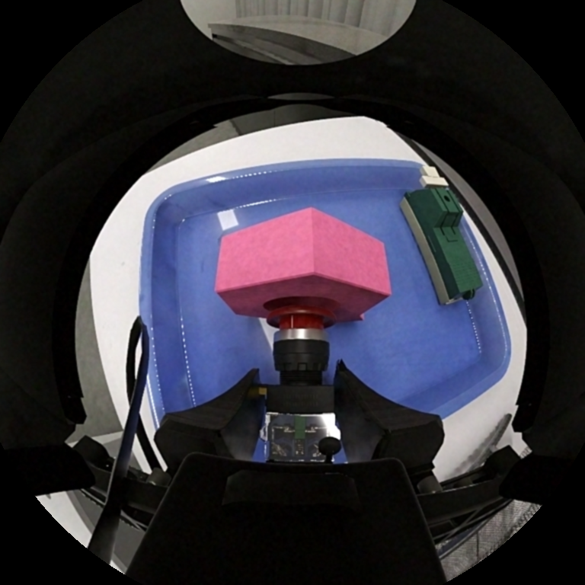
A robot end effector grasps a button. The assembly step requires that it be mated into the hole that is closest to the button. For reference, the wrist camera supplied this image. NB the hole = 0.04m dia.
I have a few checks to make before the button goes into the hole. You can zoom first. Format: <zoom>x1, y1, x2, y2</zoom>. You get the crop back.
<zoom>160, 270, 400, 510</zoom>
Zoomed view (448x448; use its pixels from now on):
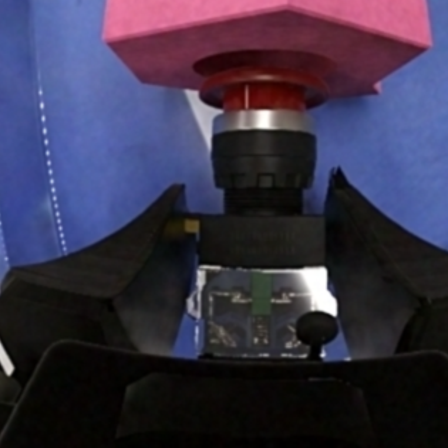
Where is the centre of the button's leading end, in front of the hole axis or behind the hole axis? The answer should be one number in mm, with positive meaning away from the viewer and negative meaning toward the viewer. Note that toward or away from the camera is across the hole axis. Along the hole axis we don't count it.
5
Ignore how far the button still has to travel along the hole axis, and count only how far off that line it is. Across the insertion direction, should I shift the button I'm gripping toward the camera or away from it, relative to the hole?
I should shift it toward the camera.
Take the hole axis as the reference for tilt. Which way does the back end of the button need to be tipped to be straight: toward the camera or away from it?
The back end needs to be tipped away from the camera.
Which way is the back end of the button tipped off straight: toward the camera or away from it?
The back end is tipped toward the camera.
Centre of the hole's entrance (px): [264, 69]
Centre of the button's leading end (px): [264, 79]
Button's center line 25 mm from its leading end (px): [263, 165]
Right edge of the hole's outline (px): [336, 69]
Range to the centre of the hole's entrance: 11.7 cm
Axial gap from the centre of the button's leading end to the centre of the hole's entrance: 2 mm
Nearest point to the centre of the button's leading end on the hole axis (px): [264, 75]
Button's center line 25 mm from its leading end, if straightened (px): [264, 166]
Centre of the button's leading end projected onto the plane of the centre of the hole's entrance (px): [264, 74]
